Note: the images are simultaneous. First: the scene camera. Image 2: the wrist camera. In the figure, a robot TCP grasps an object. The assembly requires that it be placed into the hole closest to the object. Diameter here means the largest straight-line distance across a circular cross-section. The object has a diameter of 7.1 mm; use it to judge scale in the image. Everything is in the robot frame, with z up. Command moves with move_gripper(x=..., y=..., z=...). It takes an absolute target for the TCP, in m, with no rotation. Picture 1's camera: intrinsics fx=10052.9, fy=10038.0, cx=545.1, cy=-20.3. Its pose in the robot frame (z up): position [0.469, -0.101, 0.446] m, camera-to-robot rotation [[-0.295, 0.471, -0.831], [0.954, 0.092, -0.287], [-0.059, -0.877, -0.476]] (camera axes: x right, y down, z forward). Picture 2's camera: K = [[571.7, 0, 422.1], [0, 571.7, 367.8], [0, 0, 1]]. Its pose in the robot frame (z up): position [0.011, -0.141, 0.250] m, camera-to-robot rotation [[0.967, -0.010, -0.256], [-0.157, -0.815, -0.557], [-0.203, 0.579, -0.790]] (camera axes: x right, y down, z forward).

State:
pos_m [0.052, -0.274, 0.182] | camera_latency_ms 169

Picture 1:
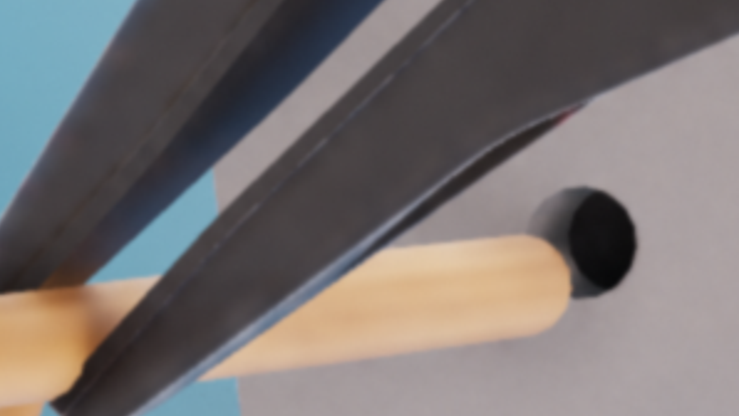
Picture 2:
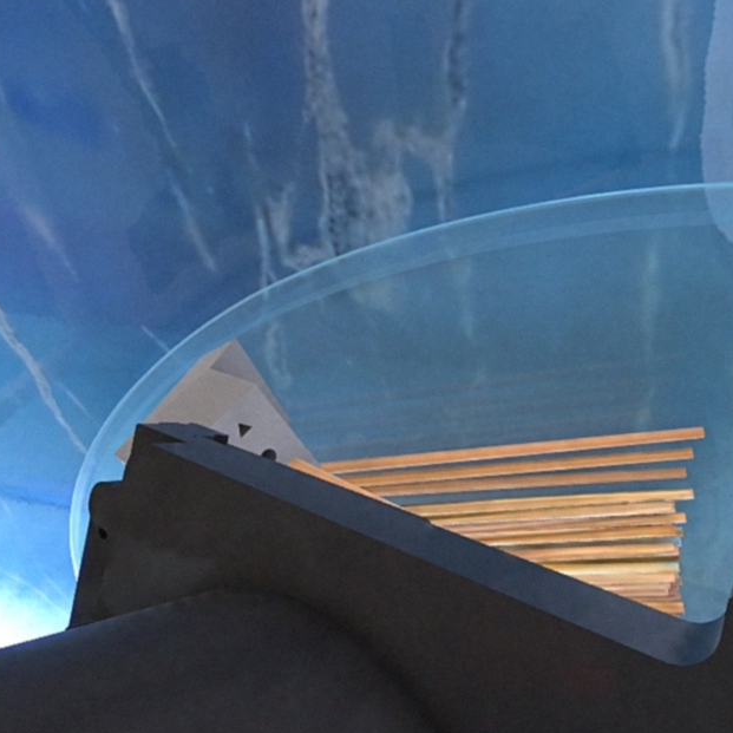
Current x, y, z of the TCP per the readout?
[0.052, -0.274, 0.182]
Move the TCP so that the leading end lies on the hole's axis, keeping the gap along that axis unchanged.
move_gripper(x=0.050, y=-0.272, z=0.184)
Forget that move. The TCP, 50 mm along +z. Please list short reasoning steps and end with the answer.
Now at [0.052, -0.274, 0.182]
Move by [0.000, 0.000, 0.050]
x: 0.052 + 0.000 = 0.052
y: -0.274 + 0.000 = -0.274
z: 0.182 + 0.050 = 0.232
Answer: move_gripper(x=0.052, y=-0.274, z=0.232)
